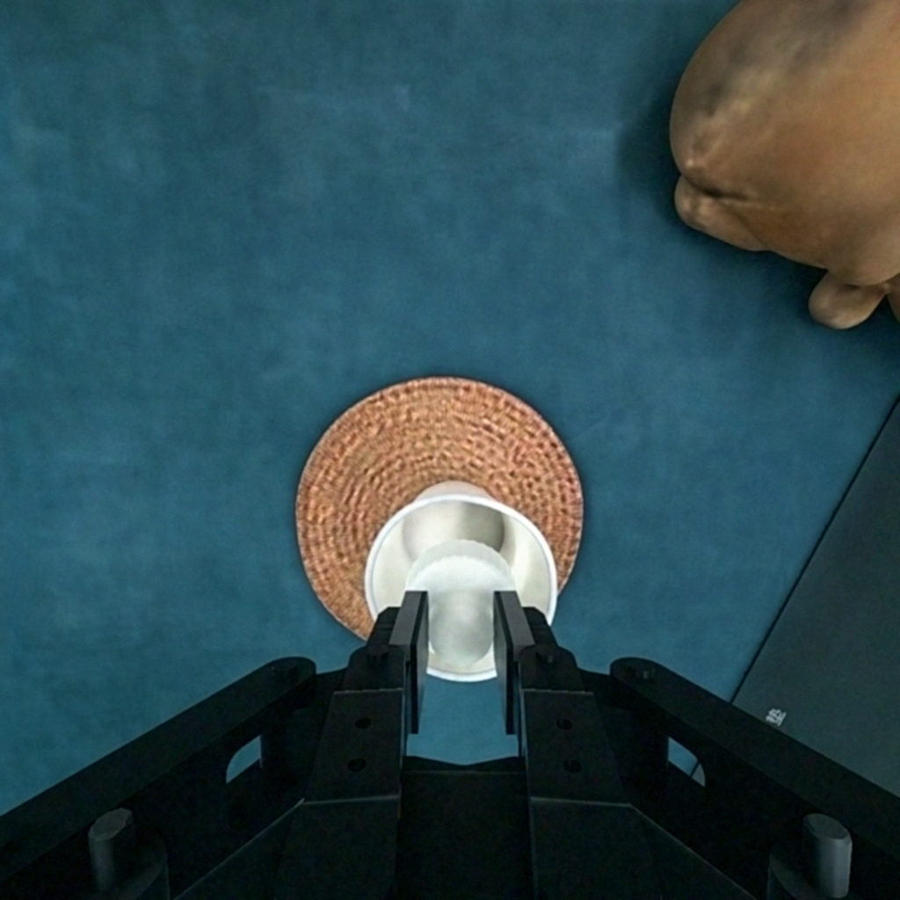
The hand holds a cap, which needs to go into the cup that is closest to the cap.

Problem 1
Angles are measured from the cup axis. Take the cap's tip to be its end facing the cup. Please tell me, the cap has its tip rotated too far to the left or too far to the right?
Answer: Too far to the right.
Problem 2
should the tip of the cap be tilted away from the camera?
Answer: yes
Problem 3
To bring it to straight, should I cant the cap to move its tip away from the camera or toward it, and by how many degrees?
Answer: Tip away from the camera, 6°
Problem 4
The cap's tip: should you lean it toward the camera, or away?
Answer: away
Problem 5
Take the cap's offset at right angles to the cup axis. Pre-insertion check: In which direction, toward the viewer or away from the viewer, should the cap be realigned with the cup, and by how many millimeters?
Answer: Away from the viewer, 4.6 mm
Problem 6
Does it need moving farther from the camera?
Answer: Yes.
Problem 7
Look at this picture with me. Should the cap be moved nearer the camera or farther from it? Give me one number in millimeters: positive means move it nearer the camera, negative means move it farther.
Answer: -4.6 mm
